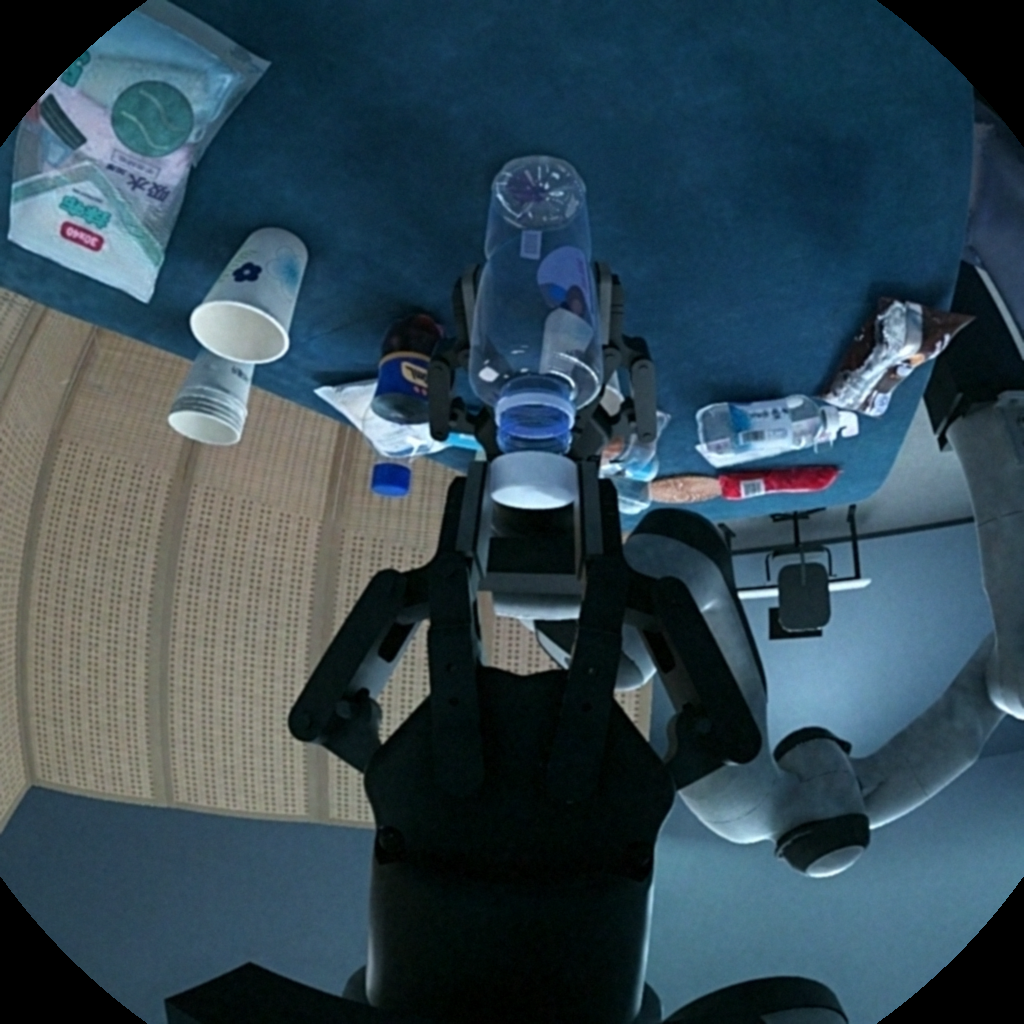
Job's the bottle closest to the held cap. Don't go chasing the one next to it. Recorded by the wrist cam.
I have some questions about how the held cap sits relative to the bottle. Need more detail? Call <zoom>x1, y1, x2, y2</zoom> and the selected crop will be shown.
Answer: <zoom>470, 370, 620, 520</zoom>
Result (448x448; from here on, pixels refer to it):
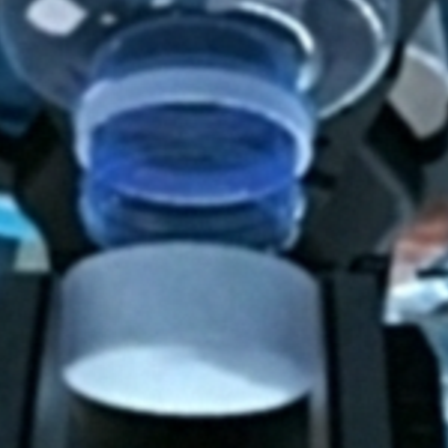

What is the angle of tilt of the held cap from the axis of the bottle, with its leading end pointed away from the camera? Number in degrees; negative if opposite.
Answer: -1

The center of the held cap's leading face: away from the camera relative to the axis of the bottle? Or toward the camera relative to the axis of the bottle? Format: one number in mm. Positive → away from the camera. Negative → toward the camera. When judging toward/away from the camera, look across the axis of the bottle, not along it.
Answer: -6.1

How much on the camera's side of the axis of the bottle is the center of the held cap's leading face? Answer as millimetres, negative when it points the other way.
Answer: 6.1

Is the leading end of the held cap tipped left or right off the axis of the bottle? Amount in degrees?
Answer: 0 deg
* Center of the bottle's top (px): [190, 231]
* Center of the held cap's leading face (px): [190, 290]
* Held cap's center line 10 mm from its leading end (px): [188, 368]
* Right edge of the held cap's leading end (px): [318, 295]
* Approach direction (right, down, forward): [0.04, -0.97, 0.26]
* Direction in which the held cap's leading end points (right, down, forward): [0.05, -0.97, 0.24]
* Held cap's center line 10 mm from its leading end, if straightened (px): [188, 367]
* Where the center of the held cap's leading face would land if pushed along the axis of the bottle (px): [193, 212]
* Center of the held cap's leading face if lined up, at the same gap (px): [188, 307]
